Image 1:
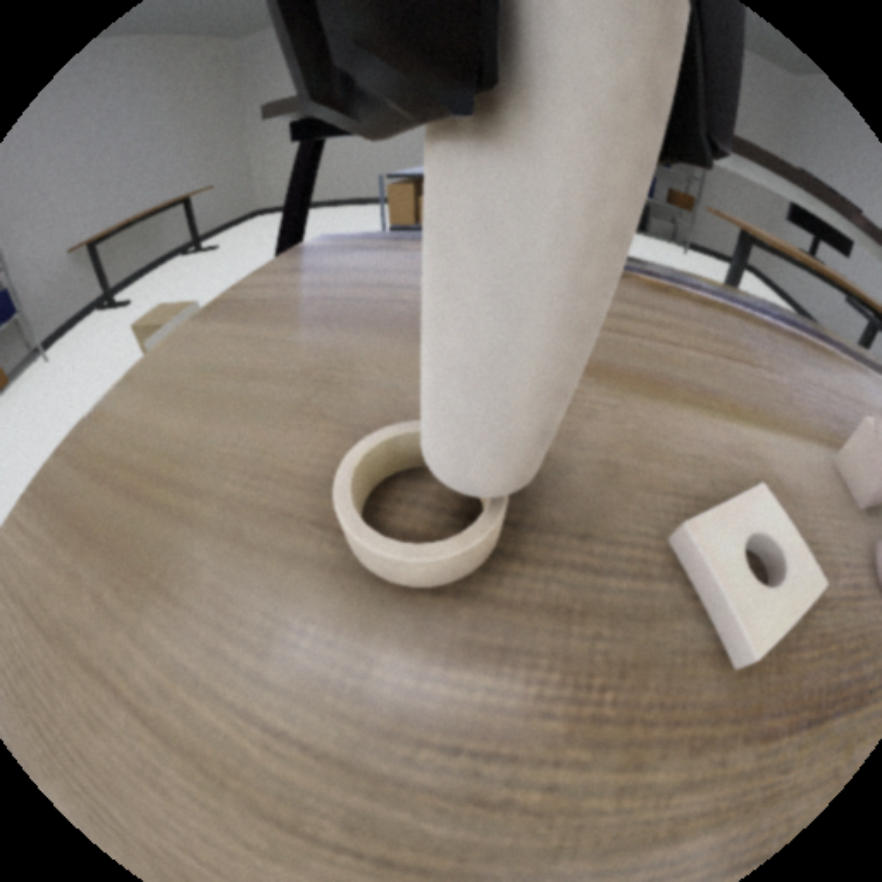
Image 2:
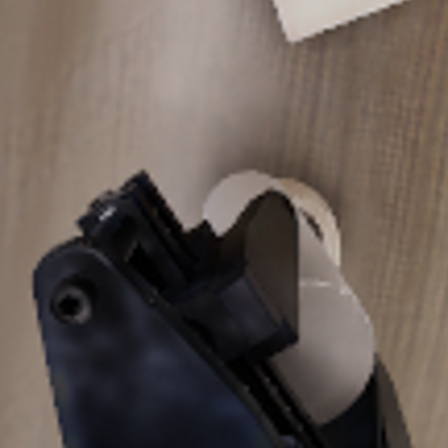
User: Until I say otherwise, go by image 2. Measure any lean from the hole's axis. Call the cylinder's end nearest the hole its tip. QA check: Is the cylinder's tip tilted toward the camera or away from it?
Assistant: The tip is tilted 2.9° away from the camera.
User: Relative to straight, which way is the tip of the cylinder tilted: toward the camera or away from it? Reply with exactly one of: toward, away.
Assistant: away
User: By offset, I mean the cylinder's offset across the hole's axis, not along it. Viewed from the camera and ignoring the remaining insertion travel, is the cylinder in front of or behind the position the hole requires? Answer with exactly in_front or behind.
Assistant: in_front
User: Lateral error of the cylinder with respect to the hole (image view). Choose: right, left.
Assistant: Left
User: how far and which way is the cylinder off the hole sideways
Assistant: 9.5 mm left
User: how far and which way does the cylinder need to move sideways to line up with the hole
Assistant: 9.5 mm right
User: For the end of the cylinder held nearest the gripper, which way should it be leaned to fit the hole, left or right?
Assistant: left
